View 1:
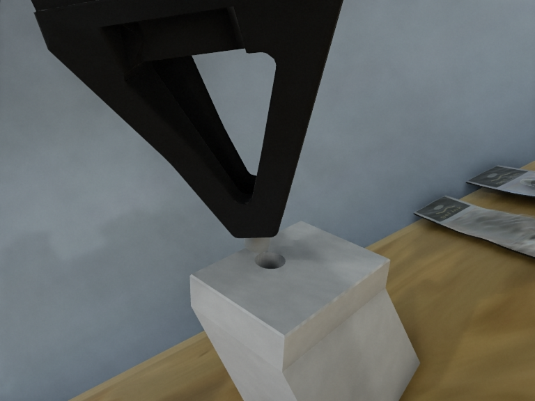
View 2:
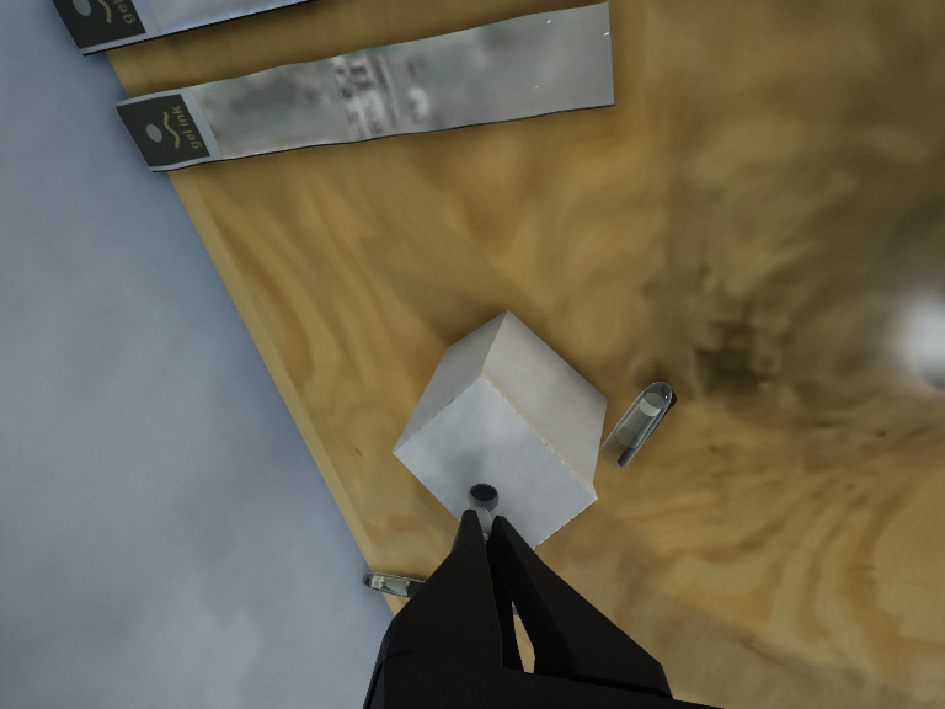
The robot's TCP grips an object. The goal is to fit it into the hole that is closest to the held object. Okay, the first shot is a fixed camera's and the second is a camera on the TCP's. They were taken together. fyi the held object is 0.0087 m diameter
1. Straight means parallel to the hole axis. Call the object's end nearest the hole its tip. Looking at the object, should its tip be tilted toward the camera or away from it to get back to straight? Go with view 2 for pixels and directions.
toward
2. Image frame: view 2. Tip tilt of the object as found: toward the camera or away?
As found, the tip is tilted 8° away from the camera.
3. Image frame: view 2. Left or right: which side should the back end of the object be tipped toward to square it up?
Left
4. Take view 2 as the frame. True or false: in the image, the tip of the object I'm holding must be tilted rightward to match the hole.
True
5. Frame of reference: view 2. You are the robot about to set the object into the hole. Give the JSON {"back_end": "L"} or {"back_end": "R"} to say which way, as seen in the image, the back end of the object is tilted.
{"back_end": "R"}
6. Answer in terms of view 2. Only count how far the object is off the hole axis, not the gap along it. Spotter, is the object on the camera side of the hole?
No
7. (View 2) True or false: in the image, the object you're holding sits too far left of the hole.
True
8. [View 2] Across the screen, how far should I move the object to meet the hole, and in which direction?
1.2 mm to the right
